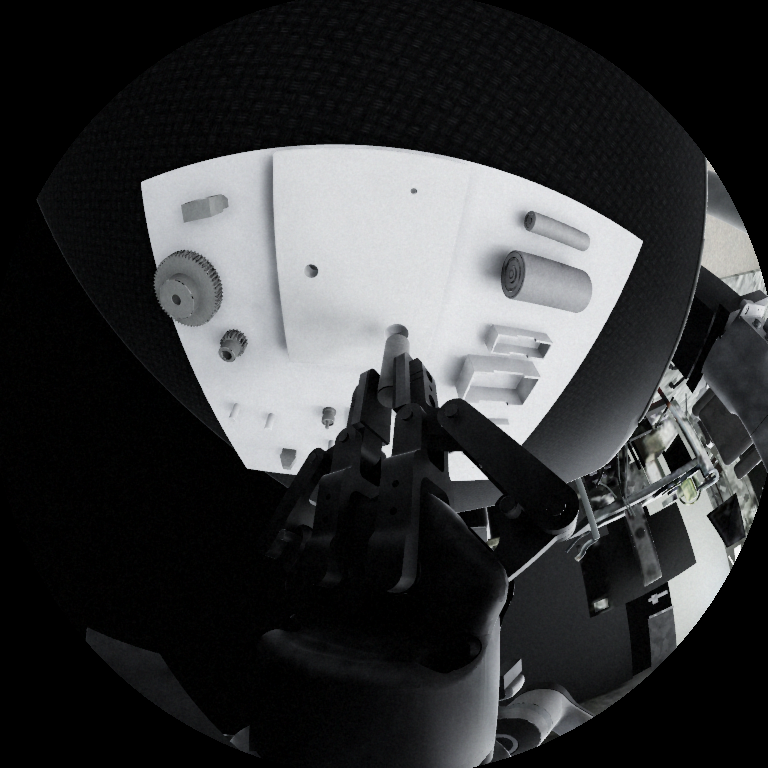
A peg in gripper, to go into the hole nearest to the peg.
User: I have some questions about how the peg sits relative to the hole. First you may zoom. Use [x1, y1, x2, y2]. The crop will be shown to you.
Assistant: [320, 290, 450, 420]
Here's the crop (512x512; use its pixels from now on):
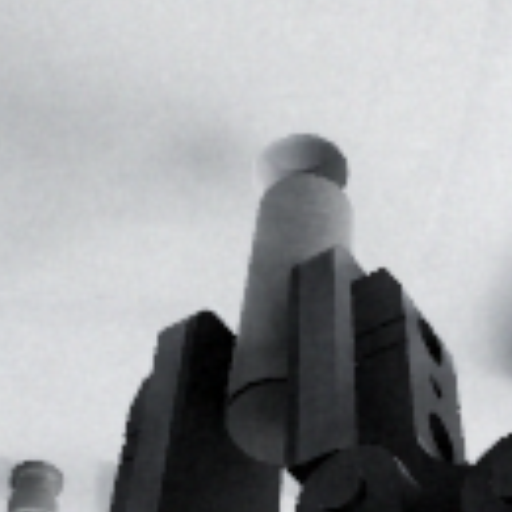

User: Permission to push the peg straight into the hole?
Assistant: Not yet. Swing the peg's rear end 6° right and 4° away from the camera, pivoting on its leading end. Move the peg 3.6 mm away from the camera. Then guide it straight in.
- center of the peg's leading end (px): (305, 213)
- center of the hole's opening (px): (300, 174)
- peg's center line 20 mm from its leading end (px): (298, 287)
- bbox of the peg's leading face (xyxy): [257, 172, 353, 253]
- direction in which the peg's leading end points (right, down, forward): [0.10, -0.66, 0.75]
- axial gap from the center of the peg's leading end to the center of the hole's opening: 16.6 mm
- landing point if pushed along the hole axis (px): (300, 157)
